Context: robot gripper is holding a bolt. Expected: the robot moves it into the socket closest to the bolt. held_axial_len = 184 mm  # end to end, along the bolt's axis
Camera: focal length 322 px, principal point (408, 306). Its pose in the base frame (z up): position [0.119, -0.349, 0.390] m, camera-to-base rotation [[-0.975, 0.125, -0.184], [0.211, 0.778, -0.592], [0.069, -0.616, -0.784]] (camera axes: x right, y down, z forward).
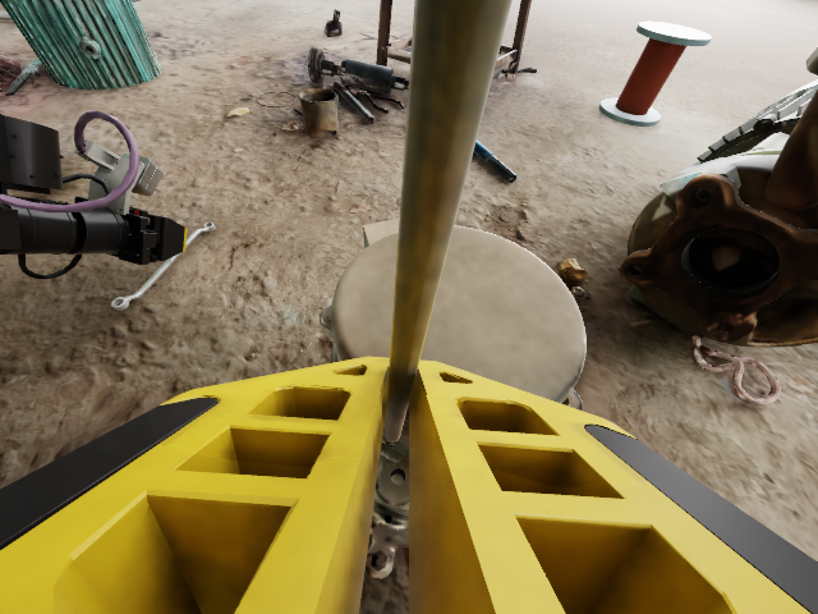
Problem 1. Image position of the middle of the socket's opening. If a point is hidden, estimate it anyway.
(398, 476)
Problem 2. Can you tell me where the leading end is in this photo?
(391, 439)
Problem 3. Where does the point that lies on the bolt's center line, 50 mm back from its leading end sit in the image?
(398, 394)
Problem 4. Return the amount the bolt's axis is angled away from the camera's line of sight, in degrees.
11°
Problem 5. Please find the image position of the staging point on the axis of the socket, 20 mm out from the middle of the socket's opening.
(400, 465)
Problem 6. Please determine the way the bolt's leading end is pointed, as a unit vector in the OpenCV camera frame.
[-0.08, 0.55, 0.83]
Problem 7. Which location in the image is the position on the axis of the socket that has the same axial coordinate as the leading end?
(400, 463)
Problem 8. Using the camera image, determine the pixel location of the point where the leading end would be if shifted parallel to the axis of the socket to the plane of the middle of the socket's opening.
(390, 455)
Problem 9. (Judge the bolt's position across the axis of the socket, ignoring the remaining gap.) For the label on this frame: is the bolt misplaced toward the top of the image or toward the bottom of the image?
Top
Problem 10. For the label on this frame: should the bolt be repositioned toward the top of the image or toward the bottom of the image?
Bottom
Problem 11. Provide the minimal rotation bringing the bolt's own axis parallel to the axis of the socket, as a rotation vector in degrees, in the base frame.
[5, 0, 0]
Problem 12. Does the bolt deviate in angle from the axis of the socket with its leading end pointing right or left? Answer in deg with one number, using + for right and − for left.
-1
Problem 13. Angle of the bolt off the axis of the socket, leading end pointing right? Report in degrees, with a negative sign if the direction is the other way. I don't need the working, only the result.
-1
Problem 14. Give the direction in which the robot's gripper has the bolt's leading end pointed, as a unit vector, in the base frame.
[-0.01, -0.08, -1.00]
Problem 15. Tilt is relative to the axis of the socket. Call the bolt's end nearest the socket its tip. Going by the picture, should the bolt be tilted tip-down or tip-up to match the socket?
tip-down
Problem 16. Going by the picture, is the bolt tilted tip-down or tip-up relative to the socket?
tip-up
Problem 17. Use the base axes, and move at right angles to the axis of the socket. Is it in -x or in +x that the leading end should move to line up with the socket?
-x
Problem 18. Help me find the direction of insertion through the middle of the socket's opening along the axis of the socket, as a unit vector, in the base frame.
[0.00, 0.00, -1.00]
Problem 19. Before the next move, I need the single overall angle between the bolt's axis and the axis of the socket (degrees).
5°
